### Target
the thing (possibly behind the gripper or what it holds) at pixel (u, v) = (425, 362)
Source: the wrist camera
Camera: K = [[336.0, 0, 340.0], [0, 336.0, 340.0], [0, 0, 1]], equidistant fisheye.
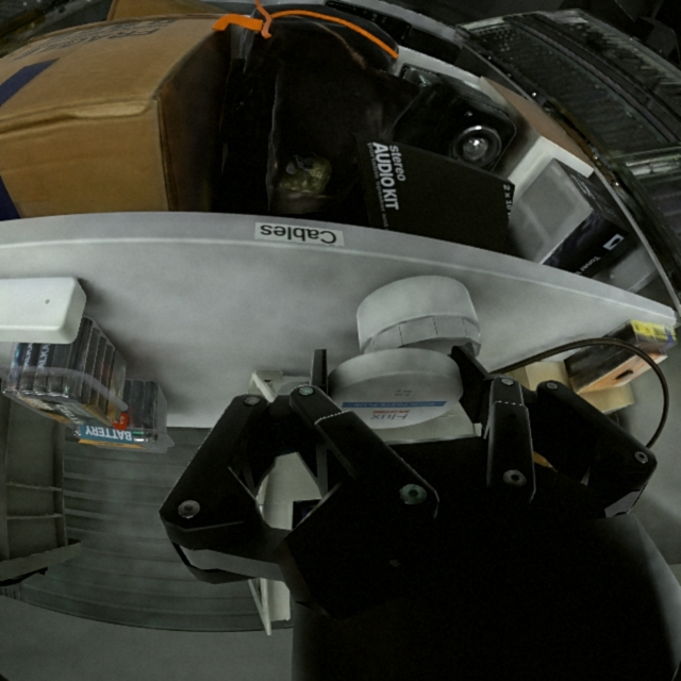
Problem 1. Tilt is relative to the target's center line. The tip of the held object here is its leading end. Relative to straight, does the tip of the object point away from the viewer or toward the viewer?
away
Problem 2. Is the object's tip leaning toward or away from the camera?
It's leaning away from the camera.
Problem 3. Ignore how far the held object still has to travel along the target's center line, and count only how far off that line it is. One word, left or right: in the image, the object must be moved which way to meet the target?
right
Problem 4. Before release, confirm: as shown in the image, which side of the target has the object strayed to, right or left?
Left
